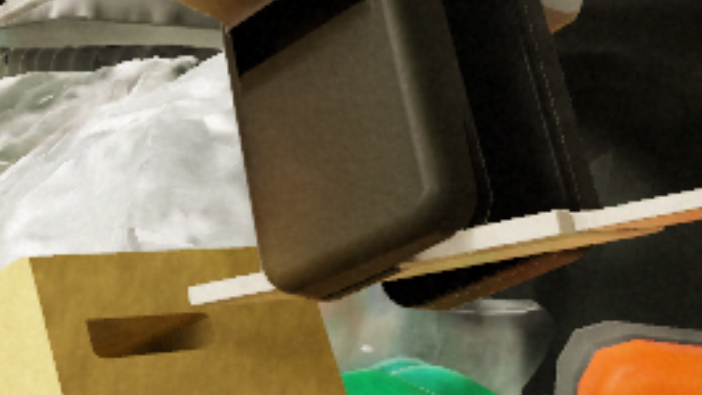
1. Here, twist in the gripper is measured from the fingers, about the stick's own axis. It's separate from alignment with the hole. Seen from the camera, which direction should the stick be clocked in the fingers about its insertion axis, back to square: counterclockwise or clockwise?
clockwise
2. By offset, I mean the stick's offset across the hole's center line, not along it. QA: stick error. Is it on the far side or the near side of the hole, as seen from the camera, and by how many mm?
Far side, 8.4 mm
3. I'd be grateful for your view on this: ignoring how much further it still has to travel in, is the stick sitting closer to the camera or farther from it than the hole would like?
farther
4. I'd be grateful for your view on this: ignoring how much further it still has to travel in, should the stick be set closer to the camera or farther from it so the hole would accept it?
closer
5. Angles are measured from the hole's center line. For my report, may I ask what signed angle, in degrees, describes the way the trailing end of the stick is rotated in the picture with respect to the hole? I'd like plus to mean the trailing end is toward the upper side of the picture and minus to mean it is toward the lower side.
-10°
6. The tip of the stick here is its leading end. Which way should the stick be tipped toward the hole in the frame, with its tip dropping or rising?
dropping
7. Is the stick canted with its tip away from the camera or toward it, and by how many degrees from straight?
Tip away from the camera, 5°
